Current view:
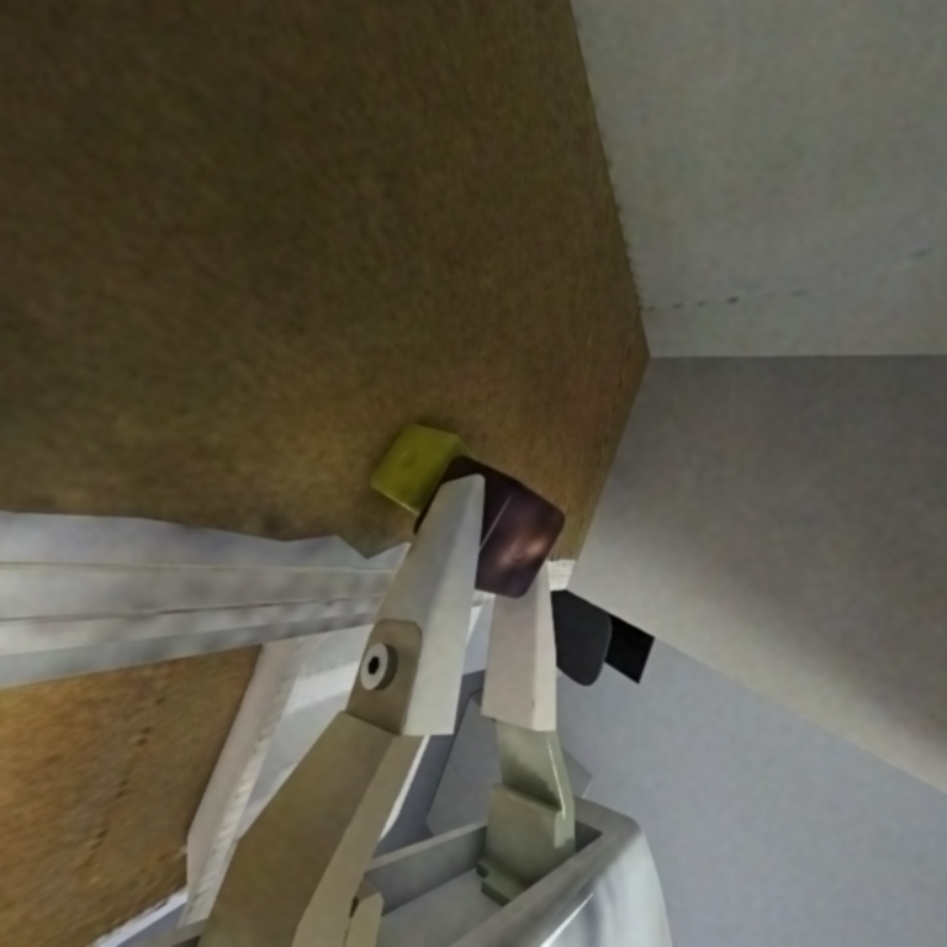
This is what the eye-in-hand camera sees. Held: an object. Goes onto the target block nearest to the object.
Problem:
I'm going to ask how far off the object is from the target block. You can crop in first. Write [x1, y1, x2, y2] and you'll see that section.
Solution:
[320, 370, 550, 600]
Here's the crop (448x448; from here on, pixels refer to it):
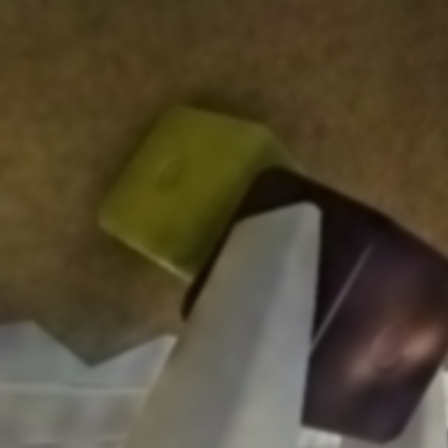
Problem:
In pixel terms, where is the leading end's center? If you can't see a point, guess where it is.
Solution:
[276, 263]
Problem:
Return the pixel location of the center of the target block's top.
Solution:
[268, 230]
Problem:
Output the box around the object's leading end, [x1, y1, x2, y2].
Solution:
[169, 156, 365, 353]
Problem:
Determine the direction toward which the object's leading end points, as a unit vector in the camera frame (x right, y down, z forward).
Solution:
[-0.56, -0.30, 0.77]
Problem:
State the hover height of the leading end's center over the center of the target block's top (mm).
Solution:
7
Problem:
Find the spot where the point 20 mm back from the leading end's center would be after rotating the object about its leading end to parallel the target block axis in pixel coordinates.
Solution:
[350, 296]
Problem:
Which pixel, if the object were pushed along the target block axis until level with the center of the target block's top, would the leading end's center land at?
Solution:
[253, 253]
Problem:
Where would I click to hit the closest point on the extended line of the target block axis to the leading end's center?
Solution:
[291, 239]
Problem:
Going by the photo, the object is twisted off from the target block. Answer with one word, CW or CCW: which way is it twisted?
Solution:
CCW
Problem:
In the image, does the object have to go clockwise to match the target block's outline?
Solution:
Yes.
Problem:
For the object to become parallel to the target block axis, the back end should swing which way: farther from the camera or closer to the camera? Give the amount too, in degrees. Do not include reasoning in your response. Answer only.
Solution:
9 degrees farther
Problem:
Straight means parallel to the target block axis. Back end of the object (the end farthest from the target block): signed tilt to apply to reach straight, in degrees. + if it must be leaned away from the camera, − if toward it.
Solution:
9°
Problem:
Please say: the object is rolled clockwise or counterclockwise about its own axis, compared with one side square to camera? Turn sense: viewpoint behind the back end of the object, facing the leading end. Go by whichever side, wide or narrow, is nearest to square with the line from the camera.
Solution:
Counterclockwise
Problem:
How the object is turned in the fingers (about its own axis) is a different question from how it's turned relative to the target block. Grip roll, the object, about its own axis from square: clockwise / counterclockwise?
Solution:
Counterclockwise
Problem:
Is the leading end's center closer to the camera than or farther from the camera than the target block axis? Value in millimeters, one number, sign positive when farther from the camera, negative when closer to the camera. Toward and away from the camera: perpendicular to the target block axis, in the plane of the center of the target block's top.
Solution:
-2
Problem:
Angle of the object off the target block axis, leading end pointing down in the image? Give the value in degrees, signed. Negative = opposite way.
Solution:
-7
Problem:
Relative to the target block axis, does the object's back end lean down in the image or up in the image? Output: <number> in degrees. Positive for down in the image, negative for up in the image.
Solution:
7
